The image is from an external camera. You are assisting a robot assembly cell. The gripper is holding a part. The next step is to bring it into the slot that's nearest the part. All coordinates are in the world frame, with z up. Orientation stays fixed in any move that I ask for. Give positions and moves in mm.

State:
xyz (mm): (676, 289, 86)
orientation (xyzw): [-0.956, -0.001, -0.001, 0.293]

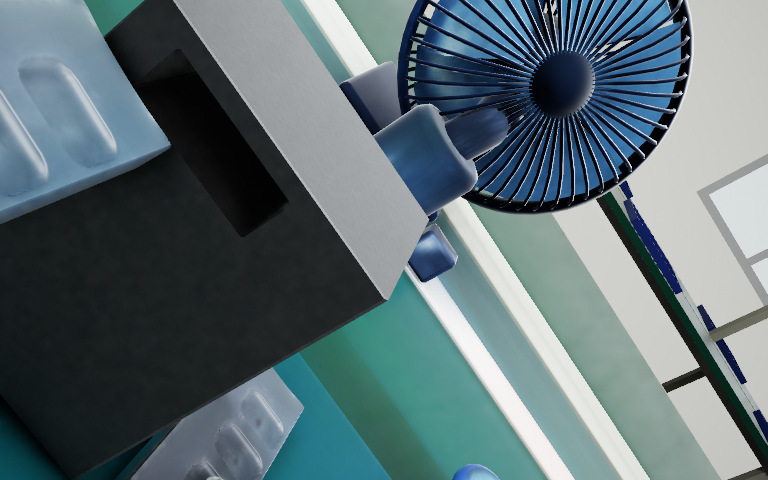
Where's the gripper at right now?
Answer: (676, 289, 86)
